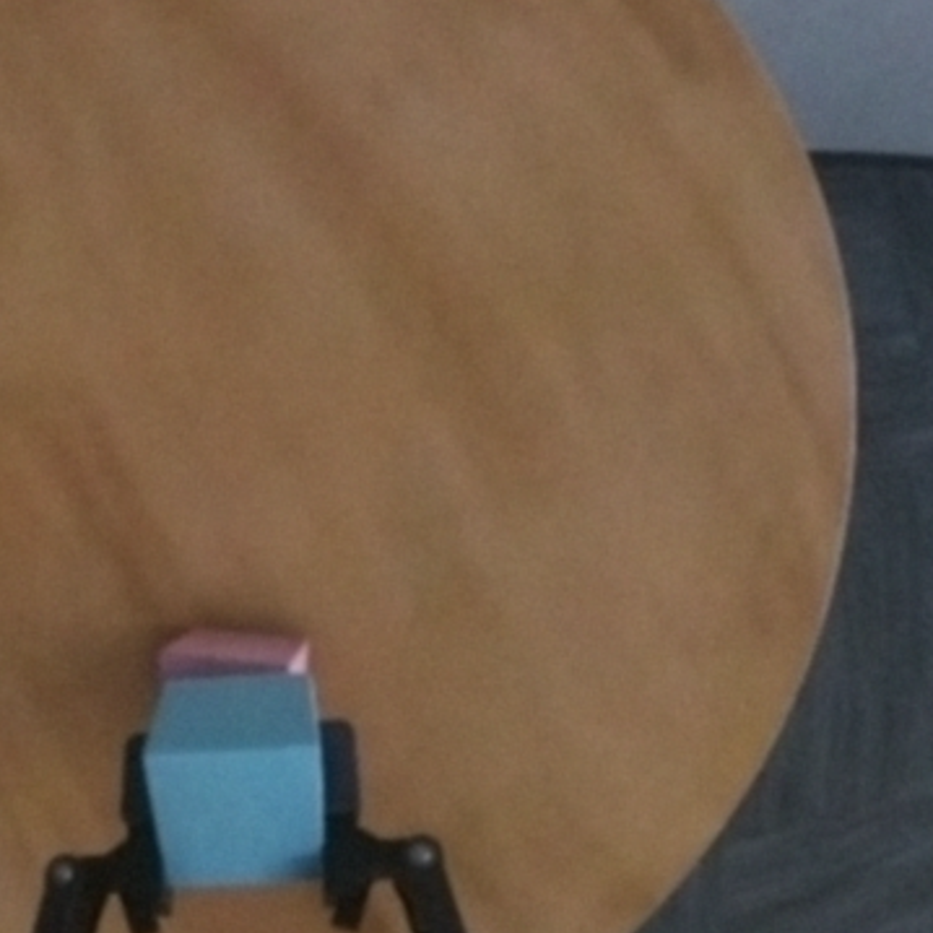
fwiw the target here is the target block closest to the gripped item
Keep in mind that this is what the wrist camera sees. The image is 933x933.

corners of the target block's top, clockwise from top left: (157, 650), (291, 664), (281, 793), (154, 775)
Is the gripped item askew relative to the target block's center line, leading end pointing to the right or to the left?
left
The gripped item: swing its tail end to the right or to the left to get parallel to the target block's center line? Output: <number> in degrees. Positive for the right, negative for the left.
-10
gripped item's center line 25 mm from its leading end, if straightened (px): (213, 782)
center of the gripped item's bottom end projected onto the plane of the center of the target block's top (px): (249, 729)
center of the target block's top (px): (219, 722)
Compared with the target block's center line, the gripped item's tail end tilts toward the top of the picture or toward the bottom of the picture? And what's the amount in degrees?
down, 11 degrees
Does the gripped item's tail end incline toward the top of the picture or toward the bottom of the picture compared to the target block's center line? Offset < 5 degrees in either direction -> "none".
down
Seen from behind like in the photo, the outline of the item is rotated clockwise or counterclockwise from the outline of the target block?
counterclockwise
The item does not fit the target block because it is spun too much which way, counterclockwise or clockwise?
counterclockwise
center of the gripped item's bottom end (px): (243, 738)
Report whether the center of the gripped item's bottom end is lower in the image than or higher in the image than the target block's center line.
lower
